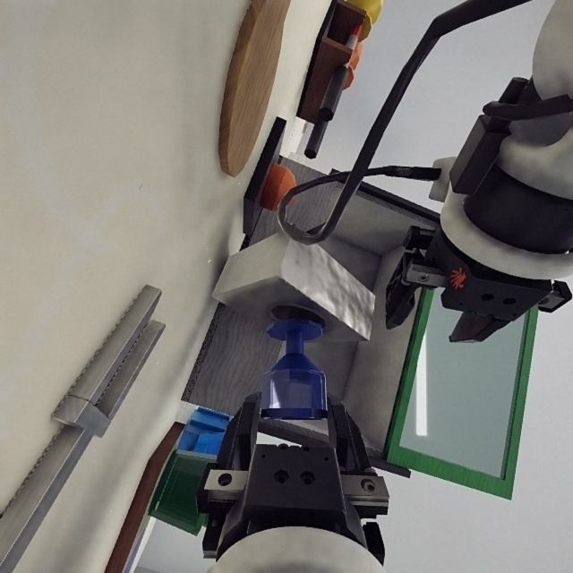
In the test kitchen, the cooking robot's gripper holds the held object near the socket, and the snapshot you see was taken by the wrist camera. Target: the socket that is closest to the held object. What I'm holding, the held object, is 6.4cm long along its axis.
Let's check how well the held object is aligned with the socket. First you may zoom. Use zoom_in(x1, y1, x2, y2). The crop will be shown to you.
zoom_in(210, 280, 390, 460)
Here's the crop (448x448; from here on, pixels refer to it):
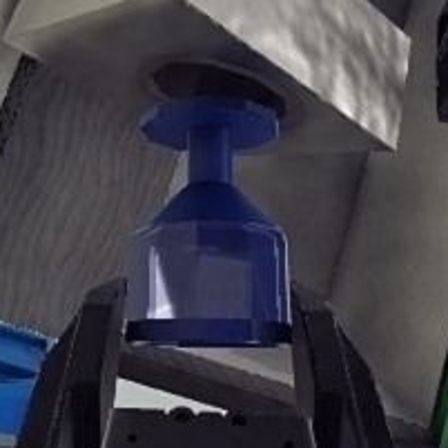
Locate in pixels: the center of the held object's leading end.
(210, 120)
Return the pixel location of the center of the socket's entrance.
(218, 95)
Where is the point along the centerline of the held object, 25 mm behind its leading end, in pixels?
(209, 200)
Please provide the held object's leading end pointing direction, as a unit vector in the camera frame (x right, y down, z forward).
[0.02, -0.88, 0.47]
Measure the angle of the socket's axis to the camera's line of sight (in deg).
69
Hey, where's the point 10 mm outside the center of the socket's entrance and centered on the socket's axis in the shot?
(210, 124)
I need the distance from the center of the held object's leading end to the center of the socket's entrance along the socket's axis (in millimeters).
7.8
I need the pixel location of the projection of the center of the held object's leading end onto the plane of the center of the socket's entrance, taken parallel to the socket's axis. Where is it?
(216, 98)
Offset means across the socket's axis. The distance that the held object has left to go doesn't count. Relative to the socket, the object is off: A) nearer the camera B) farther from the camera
B
